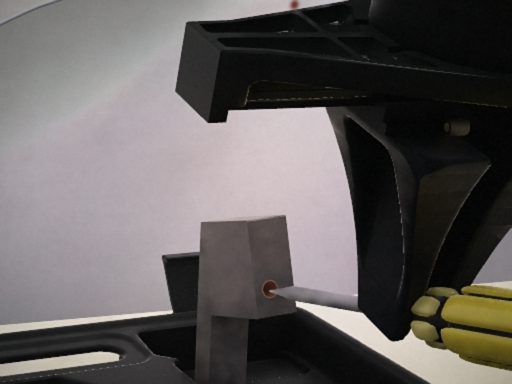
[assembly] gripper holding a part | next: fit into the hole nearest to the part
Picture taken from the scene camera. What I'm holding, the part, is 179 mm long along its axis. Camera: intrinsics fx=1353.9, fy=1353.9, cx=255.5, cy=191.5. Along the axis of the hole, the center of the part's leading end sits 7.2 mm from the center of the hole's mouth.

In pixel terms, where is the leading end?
(275, 290)
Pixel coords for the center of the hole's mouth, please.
(270, 289)
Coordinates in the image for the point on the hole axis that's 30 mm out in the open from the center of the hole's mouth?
(315, 291)
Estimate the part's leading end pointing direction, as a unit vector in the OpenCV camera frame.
[-0.48, -0.02, 0.88]
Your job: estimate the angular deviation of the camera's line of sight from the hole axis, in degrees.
30 degrees
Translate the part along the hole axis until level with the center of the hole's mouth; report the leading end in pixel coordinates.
(265, 289)
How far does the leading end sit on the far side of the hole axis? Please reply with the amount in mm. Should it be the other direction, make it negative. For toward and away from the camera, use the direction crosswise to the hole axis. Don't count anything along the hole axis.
-2
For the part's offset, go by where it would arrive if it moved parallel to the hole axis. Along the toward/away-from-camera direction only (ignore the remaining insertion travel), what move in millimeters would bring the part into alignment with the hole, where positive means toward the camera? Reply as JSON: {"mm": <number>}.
{"mm": -2}
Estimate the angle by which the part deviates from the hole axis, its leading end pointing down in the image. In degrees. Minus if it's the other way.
-3
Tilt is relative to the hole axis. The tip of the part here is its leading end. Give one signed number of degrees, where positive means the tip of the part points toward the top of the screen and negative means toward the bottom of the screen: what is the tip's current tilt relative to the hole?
3
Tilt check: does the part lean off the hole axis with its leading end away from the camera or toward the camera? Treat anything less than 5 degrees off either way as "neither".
neither
